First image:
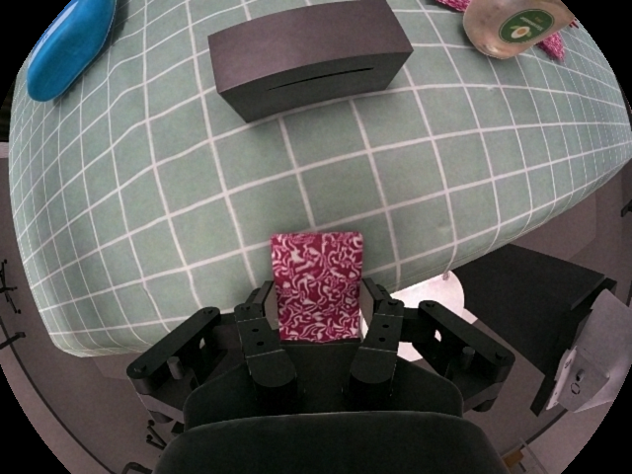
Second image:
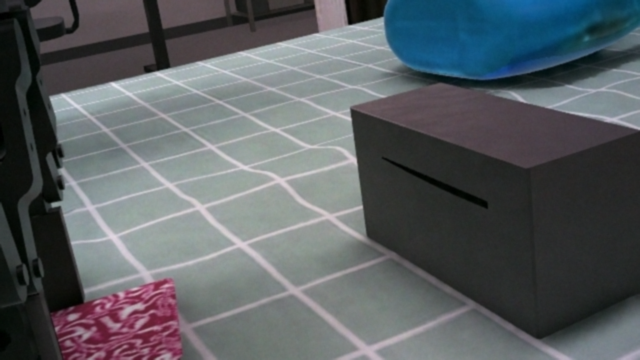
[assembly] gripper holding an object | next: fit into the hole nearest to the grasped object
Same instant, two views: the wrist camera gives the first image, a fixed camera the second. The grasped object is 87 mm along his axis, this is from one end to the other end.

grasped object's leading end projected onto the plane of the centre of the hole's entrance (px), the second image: (398, 238)
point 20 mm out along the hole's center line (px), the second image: (374, 198)
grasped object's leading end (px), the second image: (178, 313)
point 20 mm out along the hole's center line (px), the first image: (331, 110)
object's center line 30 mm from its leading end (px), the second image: (82, 343)
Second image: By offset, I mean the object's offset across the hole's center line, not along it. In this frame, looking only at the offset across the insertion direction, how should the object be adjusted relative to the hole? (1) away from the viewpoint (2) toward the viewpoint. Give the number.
2
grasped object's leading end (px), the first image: (316, 232)
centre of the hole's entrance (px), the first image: (320, 77)
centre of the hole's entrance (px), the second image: (429, 180)
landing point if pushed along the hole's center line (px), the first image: (280, 108)
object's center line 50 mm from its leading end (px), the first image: (318, 305)
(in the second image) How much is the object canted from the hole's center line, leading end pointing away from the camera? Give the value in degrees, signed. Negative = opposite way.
-15
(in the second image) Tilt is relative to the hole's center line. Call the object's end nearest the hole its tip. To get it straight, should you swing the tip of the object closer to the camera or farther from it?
farther
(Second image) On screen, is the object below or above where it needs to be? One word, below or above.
below
